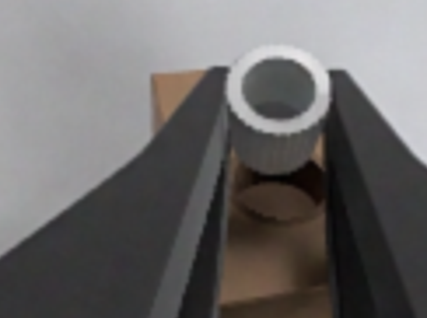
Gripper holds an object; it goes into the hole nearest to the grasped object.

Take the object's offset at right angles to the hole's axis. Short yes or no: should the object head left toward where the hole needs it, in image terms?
No

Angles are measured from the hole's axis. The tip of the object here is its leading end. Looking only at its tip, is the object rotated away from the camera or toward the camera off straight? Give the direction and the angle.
Away from the camera, 17°

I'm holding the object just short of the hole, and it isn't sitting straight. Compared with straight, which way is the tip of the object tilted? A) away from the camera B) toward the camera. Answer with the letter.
A
